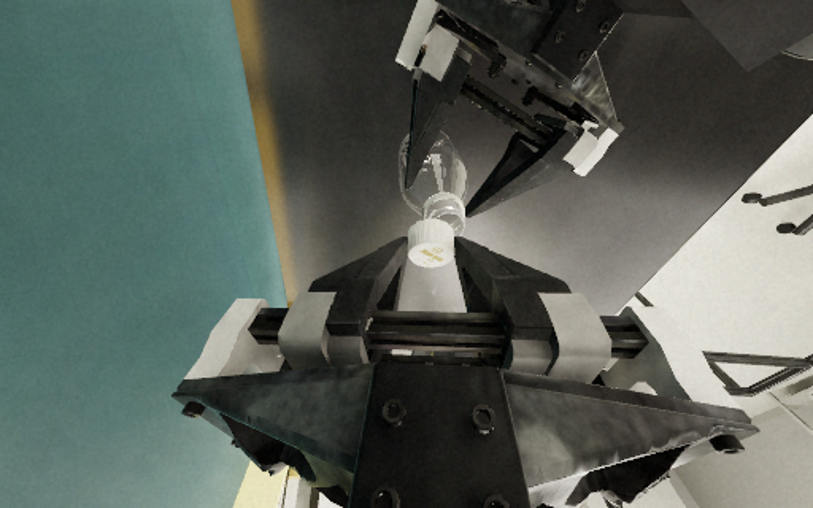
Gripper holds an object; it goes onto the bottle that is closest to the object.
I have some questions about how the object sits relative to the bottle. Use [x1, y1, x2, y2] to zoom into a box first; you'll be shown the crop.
[330, 160, 490, 320]
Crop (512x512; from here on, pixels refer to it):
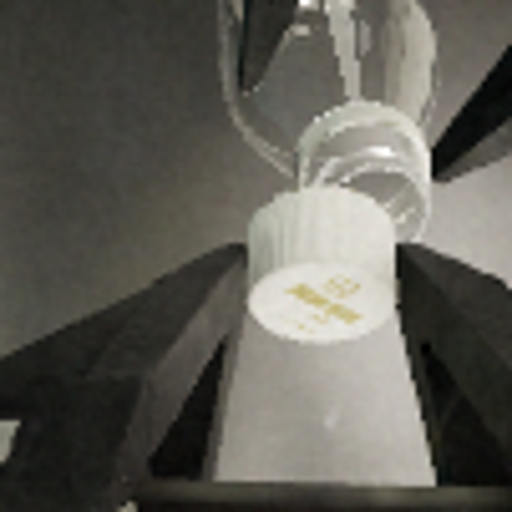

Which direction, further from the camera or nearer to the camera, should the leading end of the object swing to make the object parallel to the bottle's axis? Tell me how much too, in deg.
Further, 17 degrees

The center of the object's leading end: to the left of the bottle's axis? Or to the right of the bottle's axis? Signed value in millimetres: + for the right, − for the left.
-12

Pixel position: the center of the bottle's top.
(374, 214)

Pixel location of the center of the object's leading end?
(320, 233)

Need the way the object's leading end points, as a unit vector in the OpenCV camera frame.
[0.05, -0.83, 0.56]

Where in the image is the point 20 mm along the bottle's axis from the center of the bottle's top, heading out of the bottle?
(390, 267)

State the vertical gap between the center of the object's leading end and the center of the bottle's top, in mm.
5 mm

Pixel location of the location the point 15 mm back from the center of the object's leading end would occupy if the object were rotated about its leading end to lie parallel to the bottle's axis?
(328, 274)

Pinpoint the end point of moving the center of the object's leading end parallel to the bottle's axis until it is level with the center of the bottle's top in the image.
(318, 221)
